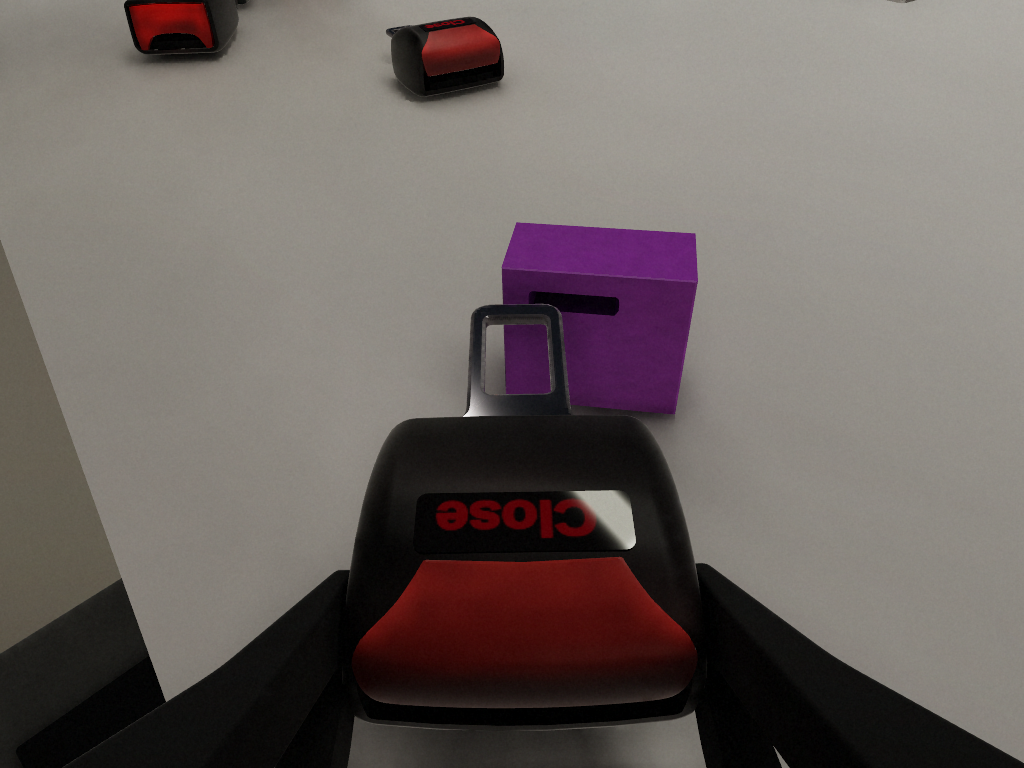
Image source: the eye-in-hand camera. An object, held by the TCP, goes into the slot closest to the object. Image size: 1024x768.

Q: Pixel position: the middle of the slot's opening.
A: (573, 303)
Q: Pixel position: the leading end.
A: (516, 307)
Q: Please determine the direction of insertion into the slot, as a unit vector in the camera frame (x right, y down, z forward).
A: [0.16, -0.64, 0.75]
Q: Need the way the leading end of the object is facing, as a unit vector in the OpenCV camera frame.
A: [-0.01, -0.70, 0.71]
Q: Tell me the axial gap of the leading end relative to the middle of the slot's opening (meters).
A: 0.018 m
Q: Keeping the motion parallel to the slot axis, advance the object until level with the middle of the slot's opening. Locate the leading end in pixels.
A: (528, 264)
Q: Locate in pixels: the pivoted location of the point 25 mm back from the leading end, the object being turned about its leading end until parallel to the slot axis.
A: (495, 379)
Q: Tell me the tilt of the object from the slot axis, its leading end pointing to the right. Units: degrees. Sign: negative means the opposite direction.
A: -10
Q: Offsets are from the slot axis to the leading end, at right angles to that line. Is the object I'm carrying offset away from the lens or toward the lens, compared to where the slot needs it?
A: It's offset toward the lens.
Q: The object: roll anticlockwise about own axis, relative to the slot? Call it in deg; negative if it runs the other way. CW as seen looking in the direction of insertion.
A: -1
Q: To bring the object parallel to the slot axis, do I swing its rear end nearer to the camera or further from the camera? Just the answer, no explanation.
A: Nearer
